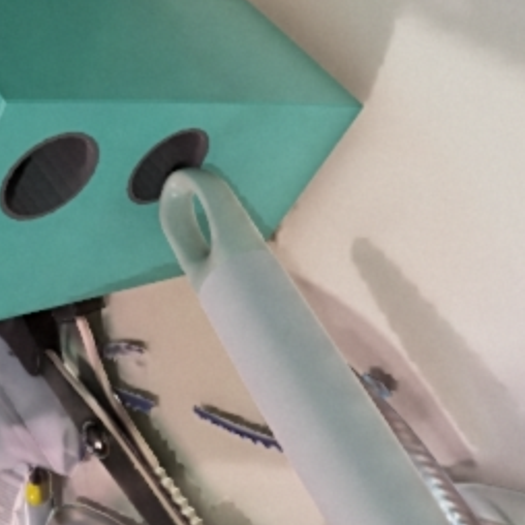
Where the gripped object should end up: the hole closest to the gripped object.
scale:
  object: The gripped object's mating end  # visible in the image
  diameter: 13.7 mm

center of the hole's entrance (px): [169, 167]
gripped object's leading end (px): [178, 179]
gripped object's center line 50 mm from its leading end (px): [320, 414]
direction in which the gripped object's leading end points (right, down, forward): [-0.45, -0.66, 0.60]
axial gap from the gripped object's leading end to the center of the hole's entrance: 2 mm
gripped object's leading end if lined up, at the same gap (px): [175, 174]
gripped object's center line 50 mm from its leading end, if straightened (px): [375, 401]
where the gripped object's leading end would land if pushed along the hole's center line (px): [171, 172]
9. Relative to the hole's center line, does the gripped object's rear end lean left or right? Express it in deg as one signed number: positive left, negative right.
7.7
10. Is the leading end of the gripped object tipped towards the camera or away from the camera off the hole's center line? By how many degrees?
away, 15.4°
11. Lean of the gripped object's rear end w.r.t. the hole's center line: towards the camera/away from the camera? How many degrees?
towards, 15.4°
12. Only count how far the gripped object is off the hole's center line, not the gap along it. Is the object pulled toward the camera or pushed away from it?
pushed
